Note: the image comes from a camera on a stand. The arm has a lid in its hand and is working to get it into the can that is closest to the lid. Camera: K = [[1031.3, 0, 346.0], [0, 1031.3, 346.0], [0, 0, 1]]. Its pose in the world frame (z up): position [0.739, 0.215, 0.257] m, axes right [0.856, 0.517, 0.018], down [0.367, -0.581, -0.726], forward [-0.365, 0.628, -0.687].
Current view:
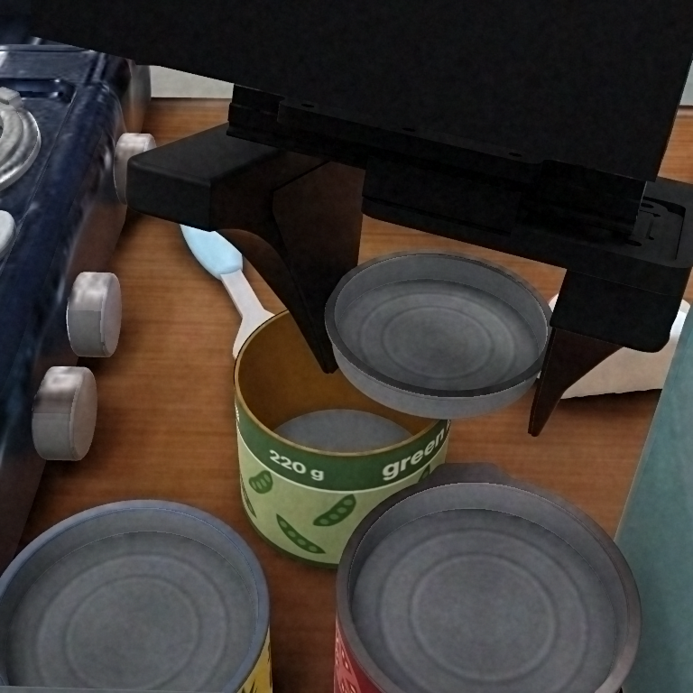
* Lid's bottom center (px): (436, 346)
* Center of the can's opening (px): (344, 371)
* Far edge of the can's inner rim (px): (352, 301)
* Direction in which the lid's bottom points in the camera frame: [-0.05, 0.76, 0.65]
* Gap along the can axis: 6.7 mm
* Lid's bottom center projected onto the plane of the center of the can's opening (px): (434, 363)
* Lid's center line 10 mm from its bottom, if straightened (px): (439, 320)
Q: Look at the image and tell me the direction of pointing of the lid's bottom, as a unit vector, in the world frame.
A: [0.00, -0.05, -1.00]
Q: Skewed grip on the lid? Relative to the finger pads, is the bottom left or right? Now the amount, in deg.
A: 0°
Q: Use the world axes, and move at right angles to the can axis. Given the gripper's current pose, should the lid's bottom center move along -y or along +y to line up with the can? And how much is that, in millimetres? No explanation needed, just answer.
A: -y, 16.3 mm
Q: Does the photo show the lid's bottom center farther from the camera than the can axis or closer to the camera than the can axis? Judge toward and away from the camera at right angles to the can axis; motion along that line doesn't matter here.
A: Farther
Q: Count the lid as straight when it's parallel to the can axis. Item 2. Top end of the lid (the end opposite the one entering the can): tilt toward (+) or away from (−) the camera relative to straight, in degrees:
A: -3°
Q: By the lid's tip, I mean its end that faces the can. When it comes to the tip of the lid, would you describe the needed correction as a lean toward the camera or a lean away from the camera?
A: Away
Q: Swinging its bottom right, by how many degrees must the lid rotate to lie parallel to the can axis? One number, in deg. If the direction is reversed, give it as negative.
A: 1
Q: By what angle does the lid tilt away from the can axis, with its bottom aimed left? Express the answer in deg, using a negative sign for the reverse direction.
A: 1
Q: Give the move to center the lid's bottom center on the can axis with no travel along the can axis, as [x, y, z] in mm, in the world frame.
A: [-20.0, -16.3, 0.0]
